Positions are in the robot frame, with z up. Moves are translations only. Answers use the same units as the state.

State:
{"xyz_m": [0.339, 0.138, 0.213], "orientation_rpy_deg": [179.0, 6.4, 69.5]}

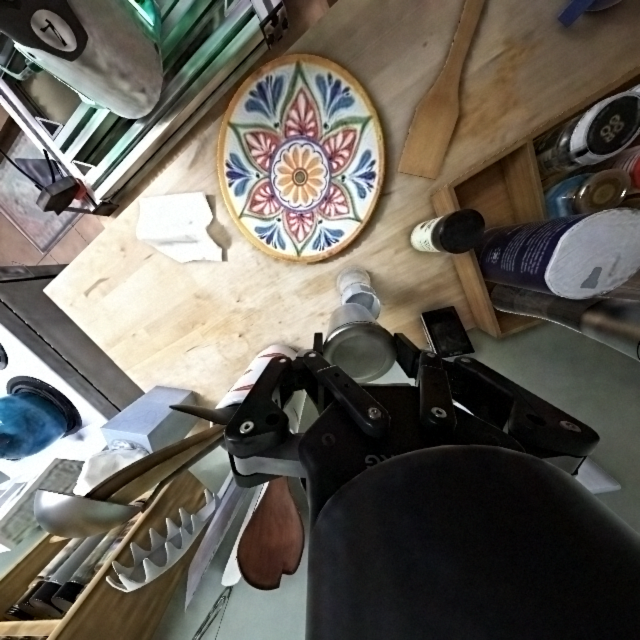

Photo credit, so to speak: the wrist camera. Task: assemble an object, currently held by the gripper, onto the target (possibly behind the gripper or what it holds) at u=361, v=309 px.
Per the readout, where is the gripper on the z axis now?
0.213

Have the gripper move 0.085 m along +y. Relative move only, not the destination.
[0.000, 0.085, 0.000]
